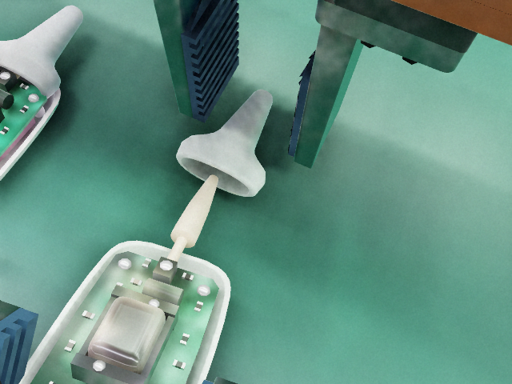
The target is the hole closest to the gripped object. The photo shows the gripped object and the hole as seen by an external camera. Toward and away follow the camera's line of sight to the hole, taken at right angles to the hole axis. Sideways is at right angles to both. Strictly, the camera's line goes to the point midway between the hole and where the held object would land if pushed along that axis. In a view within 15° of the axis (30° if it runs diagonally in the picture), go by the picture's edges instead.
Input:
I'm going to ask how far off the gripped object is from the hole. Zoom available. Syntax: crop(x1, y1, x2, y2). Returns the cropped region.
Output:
crop(140, 110, 290, 260)
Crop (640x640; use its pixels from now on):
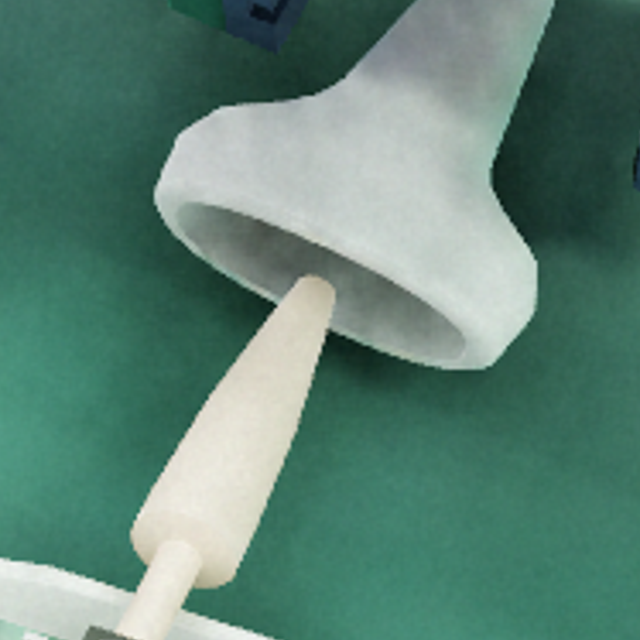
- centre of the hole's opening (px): [320, 280]
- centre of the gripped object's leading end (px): [316, 291]
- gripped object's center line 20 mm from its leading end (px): [210, 497]
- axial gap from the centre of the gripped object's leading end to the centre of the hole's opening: 1 mm
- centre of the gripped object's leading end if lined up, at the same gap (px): [310, 295]
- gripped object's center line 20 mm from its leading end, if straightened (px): [166, 531]
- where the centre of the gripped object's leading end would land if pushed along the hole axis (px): [325, 275]

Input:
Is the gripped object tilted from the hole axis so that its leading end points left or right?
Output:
left

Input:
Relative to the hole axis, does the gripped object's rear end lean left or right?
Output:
right

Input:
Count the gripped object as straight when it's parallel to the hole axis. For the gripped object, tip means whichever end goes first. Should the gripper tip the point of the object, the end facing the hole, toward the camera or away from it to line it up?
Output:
Toward the camera

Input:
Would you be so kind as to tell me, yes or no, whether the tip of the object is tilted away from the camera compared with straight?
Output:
Yes

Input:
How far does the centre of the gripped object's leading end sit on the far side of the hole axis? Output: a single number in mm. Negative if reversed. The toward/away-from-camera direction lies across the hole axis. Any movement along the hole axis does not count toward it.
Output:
-1
